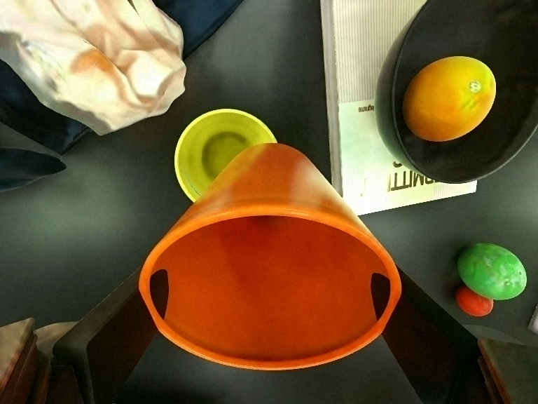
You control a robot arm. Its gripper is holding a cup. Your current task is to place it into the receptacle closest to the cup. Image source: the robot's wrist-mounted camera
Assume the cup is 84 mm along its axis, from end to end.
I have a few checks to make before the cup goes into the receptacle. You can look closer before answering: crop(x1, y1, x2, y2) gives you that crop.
crop(120, 20, 440, 340)
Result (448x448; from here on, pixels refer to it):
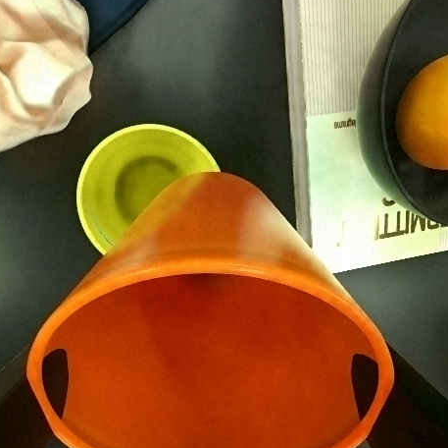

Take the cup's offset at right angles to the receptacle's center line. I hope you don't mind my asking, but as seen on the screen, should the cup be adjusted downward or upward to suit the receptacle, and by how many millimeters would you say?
Upward, 10.1 mm

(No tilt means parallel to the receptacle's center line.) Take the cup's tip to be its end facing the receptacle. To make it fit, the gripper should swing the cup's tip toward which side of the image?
Left

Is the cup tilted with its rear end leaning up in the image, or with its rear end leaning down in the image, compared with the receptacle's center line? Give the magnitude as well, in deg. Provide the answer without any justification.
18 deg down

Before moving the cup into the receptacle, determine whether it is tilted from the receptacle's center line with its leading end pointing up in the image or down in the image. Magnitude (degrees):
18 deg up
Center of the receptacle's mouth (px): (154, 203)
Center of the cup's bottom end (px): (211, 231)
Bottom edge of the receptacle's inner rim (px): (157, 270)
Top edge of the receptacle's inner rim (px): (151, 127)
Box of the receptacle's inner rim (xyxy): [80, 128, 222, 270]
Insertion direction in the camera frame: [-0.19, -0.24, 0.95]
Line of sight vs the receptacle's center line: 5 deg
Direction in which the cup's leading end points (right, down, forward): [0.01, -0.53, 0.85]

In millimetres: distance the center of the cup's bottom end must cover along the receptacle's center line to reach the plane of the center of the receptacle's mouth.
Can't tell exactly from nearly end-on: about 28 to 46 mm. A side view would help.
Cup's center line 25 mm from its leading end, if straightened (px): (224, 243)
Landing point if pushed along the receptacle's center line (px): (199, 221)
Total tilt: 21 deg
